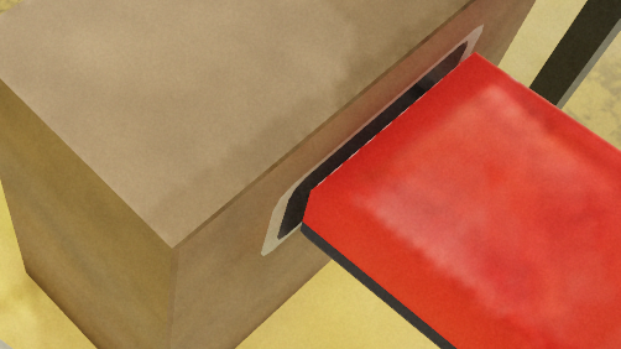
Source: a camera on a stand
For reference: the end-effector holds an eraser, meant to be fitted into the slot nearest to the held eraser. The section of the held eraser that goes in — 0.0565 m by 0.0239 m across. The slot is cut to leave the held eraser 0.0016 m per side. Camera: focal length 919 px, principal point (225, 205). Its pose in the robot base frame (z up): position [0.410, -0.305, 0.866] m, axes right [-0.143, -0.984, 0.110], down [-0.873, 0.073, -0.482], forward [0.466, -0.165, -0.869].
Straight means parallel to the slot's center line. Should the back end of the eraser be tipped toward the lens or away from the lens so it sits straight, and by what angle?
Away from the lens, 2.7°
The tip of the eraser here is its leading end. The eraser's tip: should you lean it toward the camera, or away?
toward
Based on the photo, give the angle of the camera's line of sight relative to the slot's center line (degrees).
77.9
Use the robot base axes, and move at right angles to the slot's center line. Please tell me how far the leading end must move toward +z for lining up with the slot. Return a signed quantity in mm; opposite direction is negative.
0.9
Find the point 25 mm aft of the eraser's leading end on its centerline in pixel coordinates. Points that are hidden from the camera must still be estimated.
(475, 205)
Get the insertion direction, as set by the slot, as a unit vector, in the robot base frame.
[0.81, 0.59, 0.00]
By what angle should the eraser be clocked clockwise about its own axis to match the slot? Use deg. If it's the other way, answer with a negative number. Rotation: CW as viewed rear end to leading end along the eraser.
-3.4
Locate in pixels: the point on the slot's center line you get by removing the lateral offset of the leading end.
(378, 144)
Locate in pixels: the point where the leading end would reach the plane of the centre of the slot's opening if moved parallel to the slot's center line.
(381, 135)
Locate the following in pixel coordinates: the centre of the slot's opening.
(373, 140)
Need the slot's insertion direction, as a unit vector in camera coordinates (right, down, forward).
[-0.70, -0.66, 0.28]
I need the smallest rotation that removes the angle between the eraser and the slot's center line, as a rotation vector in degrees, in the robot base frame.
[3, -3, -1]
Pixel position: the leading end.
(385, 139)
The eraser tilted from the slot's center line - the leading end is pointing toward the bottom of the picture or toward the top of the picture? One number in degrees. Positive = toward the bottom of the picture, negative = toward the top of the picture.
3.6
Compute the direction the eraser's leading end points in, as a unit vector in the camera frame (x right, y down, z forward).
[-0.72, -0.61, 0.33]
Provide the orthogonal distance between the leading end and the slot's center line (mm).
3.2
